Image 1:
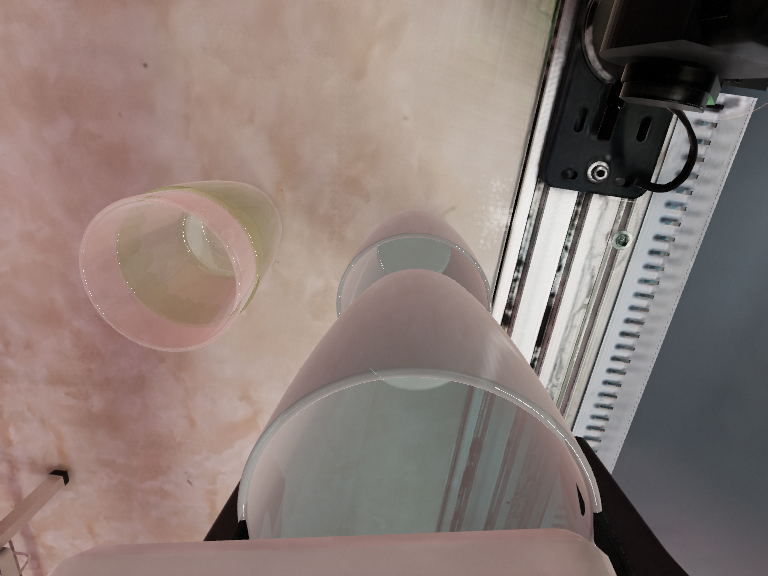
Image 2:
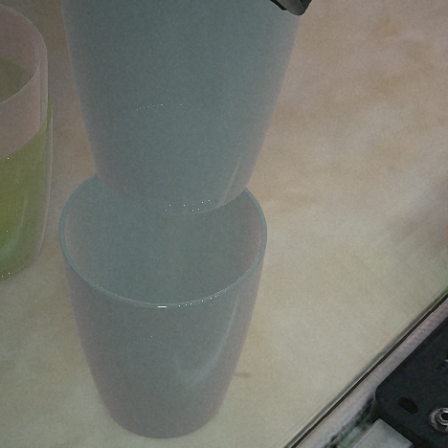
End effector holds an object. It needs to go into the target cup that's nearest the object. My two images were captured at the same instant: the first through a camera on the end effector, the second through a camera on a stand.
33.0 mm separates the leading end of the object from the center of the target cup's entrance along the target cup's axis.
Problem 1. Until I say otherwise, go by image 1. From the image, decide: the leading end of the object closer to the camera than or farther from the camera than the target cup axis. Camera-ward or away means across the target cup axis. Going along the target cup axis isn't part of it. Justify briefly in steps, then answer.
Image 1: leading end at [415, 330], target cup at [413, 309]
Image 2: leading end at [174, 161], target cup at [164, 226]
Let g be the gap along the axis, d the offset away from image 1's camera, and s the offset to the right in image 1
s ≈ 1.1 mm
In image 1 it looks 9.6 mm out along the axis: 0.4 g + 0.92 d - 0.01 s = 9.6
In image 2 it looks 24.0 mm out along the axis: 0.67 g - 0.6 d - 0.43 s = 24.0
Solving: g = 33.0 mm, d = -3.9 mm
=> Closer
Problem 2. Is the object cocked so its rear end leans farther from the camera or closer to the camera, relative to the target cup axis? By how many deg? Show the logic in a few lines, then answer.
If it were straight, the object would be seen about 26° from end-on
It's seen about 23° from end-on
Its rear end leans 26 - 23 = 3° closer to the camera, so its leading end points farther from the camera
=> Closer, 3°
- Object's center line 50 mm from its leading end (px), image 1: [415, 387]
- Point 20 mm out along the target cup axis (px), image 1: [413, 325]
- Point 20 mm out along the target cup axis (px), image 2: [165, 190]
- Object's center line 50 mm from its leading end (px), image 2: [180, 50]
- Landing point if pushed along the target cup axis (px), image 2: [173, 221]
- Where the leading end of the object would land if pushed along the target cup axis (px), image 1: [415, 302]
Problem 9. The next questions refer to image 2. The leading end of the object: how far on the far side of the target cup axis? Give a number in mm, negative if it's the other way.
2.5
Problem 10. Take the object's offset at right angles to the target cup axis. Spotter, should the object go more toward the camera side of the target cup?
Yes
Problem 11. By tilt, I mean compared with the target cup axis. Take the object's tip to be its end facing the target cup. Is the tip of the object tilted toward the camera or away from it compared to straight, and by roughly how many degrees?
Toward the camera, 2°
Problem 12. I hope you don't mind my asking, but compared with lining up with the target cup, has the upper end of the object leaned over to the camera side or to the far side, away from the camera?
Far side
